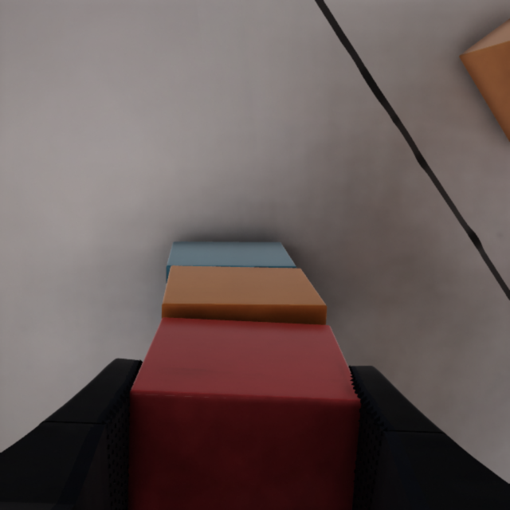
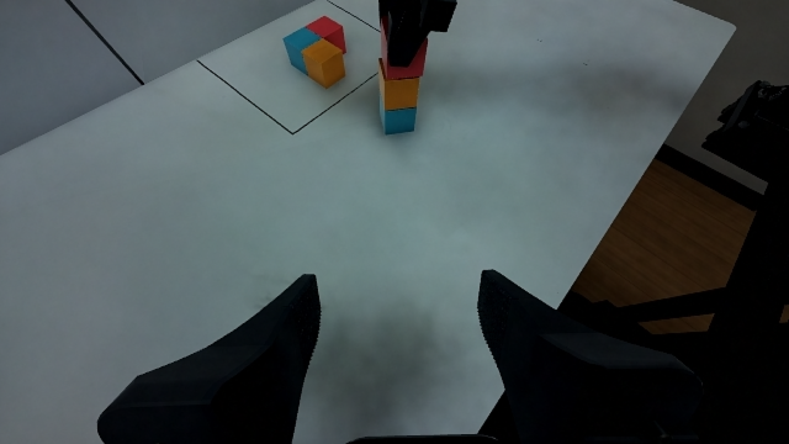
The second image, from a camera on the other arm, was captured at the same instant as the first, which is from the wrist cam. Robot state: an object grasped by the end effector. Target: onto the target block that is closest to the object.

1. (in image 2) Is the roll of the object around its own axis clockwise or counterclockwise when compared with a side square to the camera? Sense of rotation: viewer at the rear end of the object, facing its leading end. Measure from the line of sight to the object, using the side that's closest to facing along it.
counterclockwise
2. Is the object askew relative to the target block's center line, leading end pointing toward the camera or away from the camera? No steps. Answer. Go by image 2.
away
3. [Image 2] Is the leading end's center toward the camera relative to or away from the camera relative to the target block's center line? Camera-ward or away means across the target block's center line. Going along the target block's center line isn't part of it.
away
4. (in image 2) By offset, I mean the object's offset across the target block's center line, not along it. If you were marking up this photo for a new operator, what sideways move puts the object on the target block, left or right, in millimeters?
Left, 3 mm
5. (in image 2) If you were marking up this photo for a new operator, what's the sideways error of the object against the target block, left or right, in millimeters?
Right, 3 mm
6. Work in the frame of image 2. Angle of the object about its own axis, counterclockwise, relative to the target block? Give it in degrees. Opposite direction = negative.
-1
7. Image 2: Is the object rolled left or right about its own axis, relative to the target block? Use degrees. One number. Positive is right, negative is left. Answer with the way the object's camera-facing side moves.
-1
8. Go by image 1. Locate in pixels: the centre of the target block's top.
(242, 382)
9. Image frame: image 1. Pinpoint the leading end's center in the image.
(242, 399)
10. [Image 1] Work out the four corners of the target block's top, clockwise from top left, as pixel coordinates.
(159, 302), (328, 305), (318, 455), (158, 457)
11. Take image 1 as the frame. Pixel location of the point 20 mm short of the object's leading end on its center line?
(242, 442)
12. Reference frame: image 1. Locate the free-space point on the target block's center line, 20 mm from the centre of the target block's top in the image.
(248, 422)
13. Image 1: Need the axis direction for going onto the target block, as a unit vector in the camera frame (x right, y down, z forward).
[-0.08, -0.21, 0.97]
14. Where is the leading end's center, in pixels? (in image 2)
(401, 65)
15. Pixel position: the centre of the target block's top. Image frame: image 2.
(398, 67)
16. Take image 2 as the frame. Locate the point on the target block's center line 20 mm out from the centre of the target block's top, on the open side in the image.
(399, 49)
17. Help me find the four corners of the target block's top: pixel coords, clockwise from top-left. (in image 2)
(378, 57), (412, 54), (420, 77), (384, 81)
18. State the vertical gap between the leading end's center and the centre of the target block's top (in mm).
3
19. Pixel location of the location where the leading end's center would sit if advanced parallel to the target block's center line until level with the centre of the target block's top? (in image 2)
(401, 67)
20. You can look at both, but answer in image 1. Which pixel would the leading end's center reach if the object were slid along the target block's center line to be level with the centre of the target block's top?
(241, 394)
